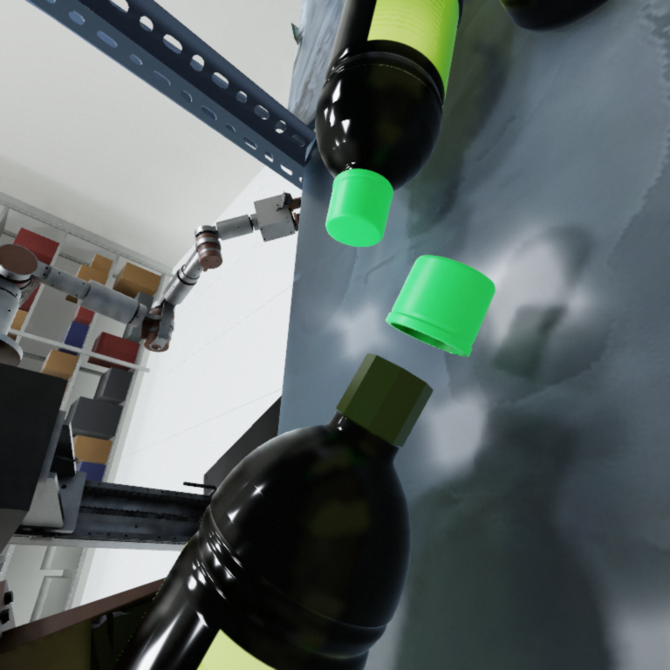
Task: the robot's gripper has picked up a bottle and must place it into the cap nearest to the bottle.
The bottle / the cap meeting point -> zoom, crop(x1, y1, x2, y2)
crop(190, 250, 580, 640)
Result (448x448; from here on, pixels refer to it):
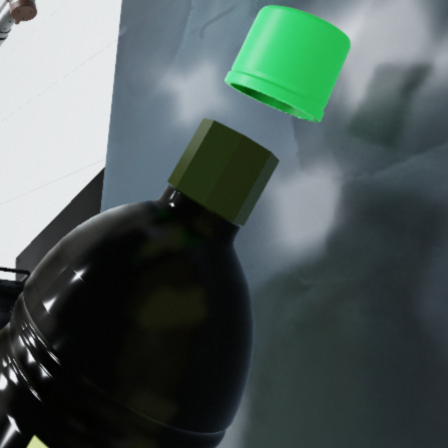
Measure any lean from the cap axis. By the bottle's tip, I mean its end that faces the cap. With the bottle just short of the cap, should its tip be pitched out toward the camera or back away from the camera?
Out toward the camera
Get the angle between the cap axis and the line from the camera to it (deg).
84.4°
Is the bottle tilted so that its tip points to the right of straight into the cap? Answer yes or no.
yes
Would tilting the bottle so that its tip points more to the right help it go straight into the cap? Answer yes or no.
no
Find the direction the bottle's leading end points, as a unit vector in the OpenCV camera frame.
[0.50, -0.86, 0.11]
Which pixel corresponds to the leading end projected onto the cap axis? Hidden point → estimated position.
(251, 143)
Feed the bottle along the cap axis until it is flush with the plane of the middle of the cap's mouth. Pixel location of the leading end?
(260, 96)
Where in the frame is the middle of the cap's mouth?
(270, 101)
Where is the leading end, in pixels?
(241, 138)
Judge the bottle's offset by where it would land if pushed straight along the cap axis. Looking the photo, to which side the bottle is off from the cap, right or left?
Left
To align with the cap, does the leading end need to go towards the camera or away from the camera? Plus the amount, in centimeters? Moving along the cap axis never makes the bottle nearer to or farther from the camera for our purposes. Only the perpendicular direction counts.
Hard to tell from this view: probably between 0.2 cm towards and 1.2 cm away. I'd look again from closer, or from another side.
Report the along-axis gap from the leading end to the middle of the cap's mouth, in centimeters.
1.4 cm
